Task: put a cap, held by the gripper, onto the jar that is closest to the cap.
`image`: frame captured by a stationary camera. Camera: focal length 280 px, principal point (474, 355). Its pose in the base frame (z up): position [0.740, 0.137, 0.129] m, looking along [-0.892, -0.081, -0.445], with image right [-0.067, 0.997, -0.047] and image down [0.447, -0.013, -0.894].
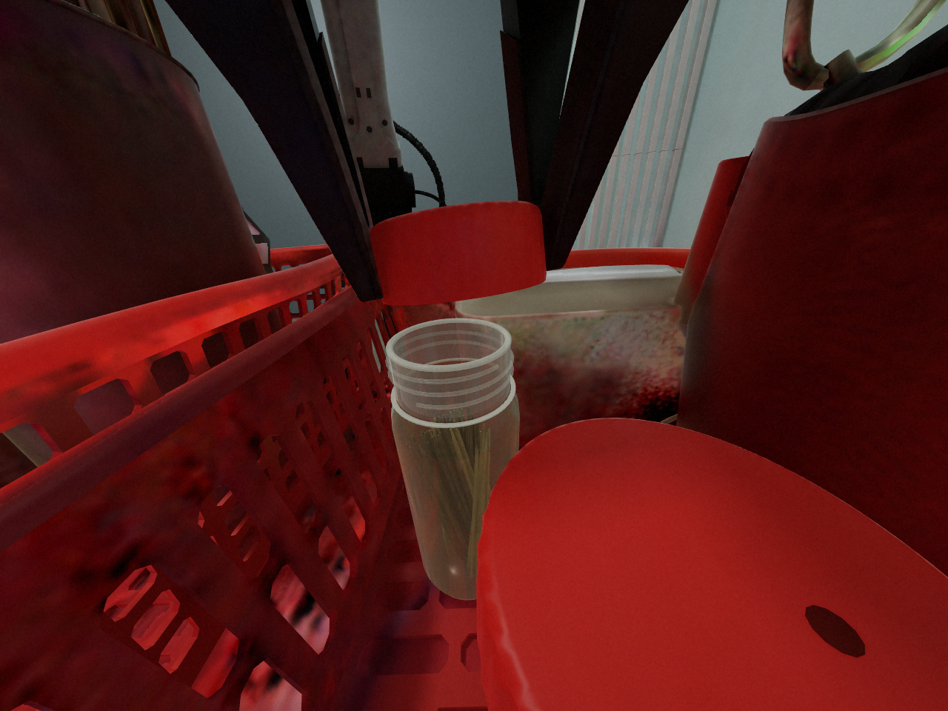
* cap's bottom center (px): (463, 288)
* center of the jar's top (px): (449, 337)
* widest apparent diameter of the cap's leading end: 166 px
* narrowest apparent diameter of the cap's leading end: 19 px
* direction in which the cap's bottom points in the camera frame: [0.13, 0.93, 0.34]
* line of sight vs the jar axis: 68°
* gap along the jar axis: 13 mm
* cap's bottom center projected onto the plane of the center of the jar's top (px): (466, 332)
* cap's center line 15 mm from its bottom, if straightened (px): (460, 226)
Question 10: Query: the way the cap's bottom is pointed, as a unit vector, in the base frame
[0.11, 0.09, -0.99]
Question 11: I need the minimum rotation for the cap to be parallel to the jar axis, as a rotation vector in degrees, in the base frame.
[-5, 6, 0]
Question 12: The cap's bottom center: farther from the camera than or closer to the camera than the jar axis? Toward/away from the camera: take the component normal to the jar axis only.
farther
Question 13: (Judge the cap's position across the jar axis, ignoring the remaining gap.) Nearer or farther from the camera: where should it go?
nearer
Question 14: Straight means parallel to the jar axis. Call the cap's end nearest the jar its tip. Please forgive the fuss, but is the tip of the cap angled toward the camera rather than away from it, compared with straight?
Yes
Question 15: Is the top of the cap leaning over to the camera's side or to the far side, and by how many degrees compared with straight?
To the far side, 7 degrees.
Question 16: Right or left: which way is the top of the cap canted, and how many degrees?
Left, 4 degrees
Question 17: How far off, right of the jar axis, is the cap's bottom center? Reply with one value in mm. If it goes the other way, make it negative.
5
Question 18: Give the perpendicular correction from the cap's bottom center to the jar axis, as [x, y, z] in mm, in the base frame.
[3.4, -4.6, 0.0]
